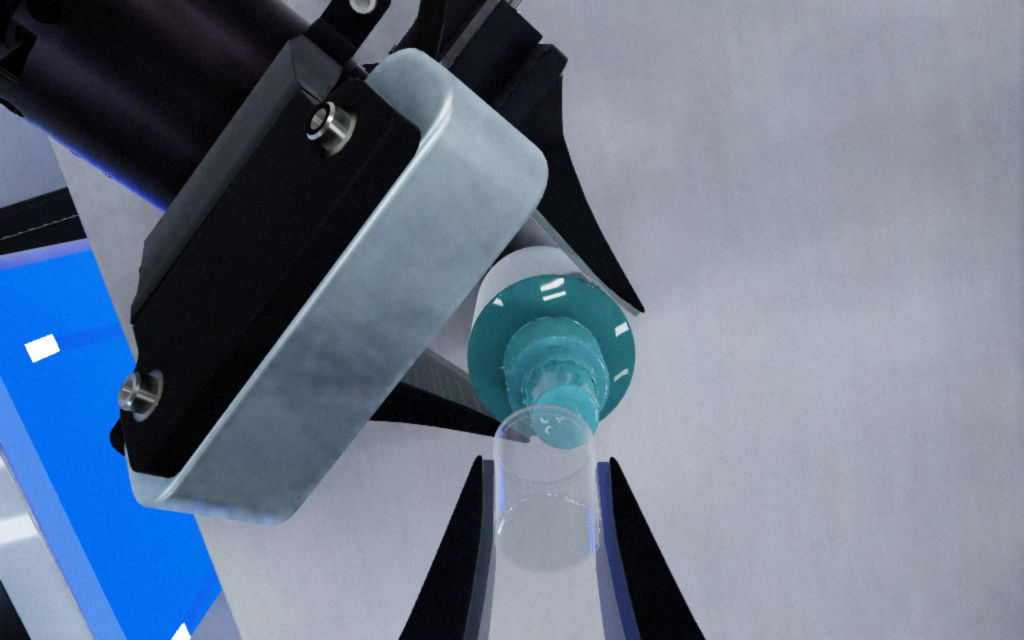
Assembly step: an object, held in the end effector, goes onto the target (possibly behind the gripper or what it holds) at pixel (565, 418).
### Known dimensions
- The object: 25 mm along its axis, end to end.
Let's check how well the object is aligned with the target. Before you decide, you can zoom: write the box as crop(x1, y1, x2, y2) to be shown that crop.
crop(430, 350, 660, 580)
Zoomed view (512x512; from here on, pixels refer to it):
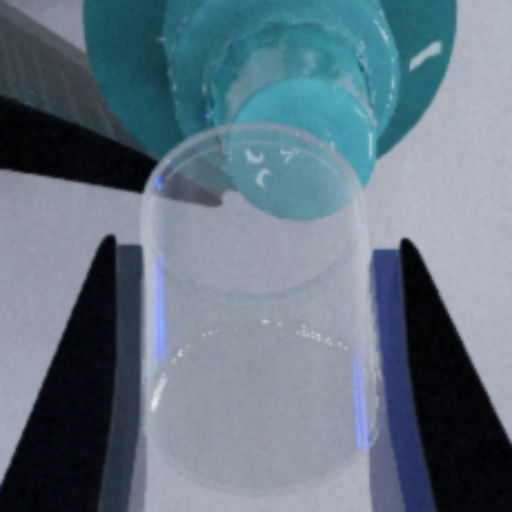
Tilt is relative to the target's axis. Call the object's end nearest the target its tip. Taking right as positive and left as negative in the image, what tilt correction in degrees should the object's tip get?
-3°
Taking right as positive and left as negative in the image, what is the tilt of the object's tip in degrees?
3°
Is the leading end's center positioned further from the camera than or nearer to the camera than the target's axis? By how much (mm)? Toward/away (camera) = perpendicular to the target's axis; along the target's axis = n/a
2.7 mm further
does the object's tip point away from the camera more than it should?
no
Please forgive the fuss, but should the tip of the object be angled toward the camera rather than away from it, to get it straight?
No
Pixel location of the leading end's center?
(253, 212)
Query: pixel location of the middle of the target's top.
(301, 151)
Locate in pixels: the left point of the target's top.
(225, 163)
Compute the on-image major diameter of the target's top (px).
153
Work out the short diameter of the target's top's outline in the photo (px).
143
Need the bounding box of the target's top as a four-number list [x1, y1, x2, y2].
[225, 78, 377, 223]
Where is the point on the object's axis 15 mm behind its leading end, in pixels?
(258, 326)
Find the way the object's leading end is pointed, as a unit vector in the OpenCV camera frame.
[0.01, -0.48, 0.88]
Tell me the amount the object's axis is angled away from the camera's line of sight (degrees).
39
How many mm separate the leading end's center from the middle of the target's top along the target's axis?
6.3 mm
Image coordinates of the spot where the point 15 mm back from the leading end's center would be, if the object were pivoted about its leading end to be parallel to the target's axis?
(260, 283)
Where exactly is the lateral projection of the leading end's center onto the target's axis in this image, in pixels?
(307, 176)
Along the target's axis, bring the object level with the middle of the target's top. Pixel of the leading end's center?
(250, 186)
